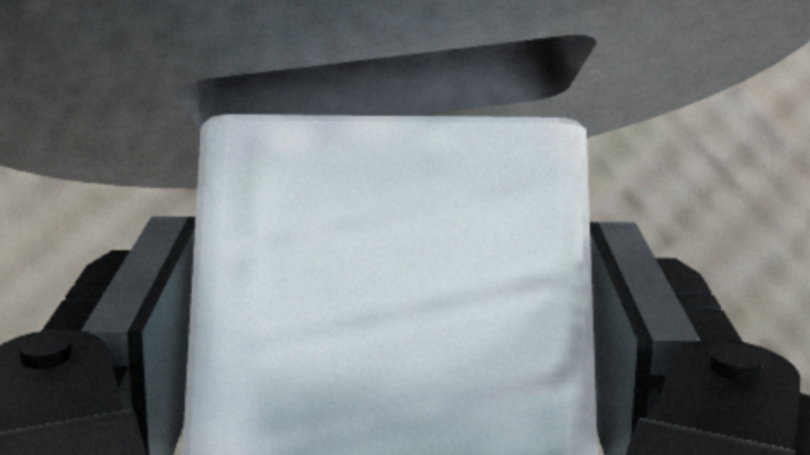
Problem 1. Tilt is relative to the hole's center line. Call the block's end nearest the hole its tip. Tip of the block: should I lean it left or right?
Left.
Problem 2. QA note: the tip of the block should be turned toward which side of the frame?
Left
